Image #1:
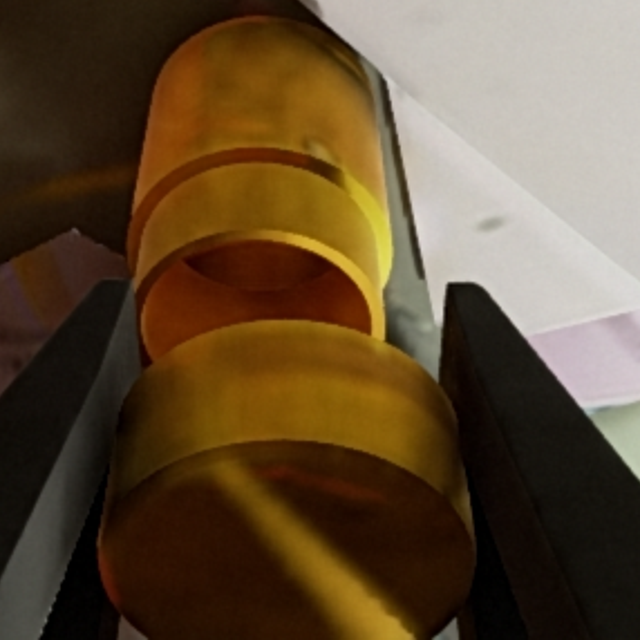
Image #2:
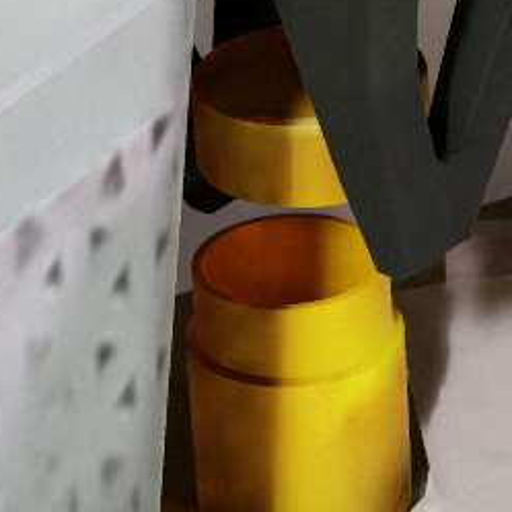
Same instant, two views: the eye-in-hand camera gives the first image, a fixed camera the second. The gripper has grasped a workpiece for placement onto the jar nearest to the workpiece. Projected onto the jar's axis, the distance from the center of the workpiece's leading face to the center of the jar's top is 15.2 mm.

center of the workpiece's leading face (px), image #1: [287, 446]
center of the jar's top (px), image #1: [256, 329]
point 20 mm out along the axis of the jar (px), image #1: [250, 517]
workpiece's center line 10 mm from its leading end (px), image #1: [286, 559]
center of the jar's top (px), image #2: [289, 260]
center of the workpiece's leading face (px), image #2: [313, 151]
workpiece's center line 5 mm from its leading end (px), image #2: [311, 114]
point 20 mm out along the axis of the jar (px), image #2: [280, 117]
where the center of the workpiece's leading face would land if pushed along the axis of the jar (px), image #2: [320, 259]
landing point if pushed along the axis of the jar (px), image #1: [287, 310]
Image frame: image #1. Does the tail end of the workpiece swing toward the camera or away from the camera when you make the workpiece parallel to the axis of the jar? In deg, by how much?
0.6° toward
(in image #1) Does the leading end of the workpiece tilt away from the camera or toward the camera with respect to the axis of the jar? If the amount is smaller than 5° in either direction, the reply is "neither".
neither
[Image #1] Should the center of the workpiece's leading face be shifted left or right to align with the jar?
left
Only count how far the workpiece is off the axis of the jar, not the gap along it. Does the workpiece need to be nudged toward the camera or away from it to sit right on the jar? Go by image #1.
Away from it
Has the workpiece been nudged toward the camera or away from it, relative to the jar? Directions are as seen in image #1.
Toward it
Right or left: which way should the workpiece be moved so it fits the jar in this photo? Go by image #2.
left
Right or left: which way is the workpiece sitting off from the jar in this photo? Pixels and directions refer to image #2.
right
